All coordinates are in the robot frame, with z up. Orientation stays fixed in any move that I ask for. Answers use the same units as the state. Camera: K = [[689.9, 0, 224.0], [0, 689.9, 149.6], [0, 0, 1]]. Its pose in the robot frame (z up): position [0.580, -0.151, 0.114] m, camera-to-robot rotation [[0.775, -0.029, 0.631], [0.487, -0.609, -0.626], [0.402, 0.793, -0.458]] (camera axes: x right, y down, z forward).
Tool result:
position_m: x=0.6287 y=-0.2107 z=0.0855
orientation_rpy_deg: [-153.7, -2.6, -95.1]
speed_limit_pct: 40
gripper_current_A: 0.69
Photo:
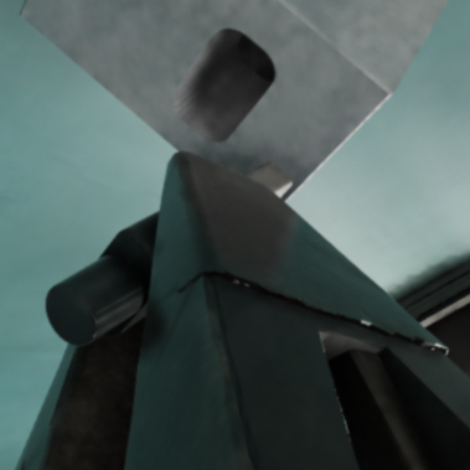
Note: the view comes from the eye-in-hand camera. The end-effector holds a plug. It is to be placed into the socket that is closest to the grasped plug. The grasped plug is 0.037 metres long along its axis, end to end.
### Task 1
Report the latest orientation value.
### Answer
[-153.7, -2.6, -95.1]
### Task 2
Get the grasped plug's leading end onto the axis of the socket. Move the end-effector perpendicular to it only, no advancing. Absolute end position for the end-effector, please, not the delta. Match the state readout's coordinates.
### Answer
x=0.6213 y=-0.2024 z=0.0742
